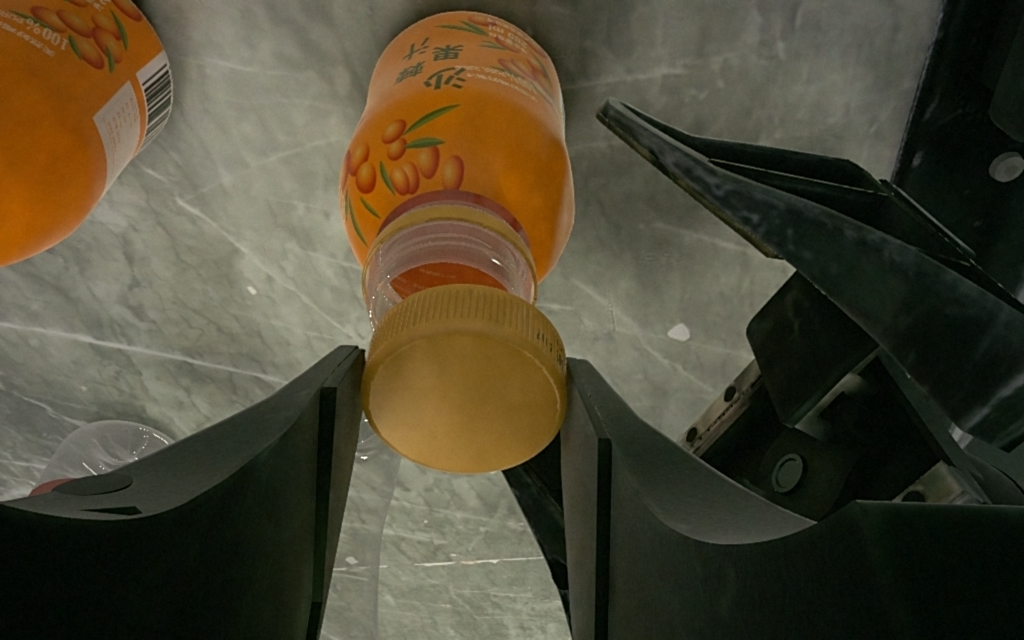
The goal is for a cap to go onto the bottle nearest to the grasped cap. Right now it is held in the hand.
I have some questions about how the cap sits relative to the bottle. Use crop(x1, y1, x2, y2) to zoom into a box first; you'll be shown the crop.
crop(330, 180, 640, 490)
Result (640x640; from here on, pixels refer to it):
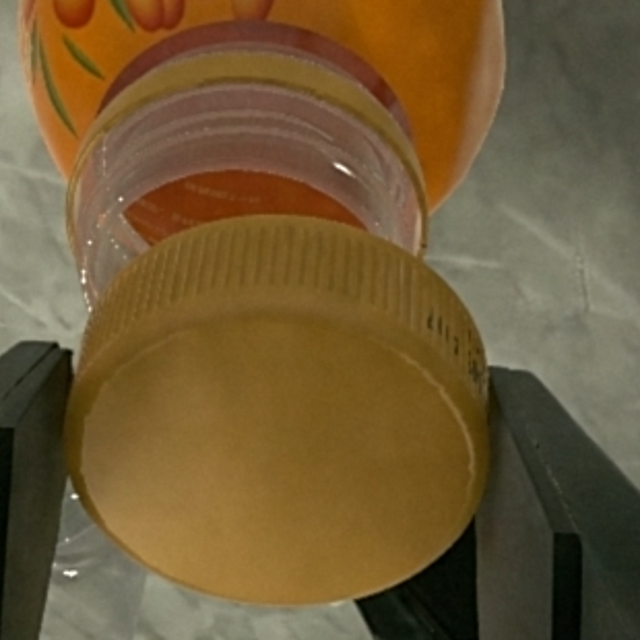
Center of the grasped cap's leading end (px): (284, 380)
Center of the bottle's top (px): (242, 290)
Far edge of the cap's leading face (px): (272, 521)
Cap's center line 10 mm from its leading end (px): (277, 450)
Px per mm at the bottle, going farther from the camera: 7.2
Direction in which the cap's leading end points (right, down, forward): [0.02, -0.61, 0.79]
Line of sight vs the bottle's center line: 40.2 deg
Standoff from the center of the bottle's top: 14 mm
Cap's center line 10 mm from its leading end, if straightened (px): (280, 454)
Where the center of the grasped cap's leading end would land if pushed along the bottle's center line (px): (289, 291)
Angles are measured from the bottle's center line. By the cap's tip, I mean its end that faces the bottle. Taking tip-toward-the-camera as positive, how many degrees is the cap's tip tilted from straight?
-2.3 degrees
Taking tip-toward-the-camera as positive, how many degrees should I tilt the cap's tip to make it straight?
2.3 degrees
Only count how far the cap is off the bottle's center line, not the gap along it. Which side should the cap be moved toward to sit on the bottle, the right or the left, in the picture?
left
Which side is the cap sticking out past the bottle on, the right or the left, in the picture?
right
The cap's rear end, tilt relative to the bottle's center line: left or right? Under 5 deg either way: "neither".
neither
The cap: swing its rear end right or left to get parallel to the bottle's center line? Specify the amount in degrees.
1.9 deg right
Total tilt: 3.0 deg
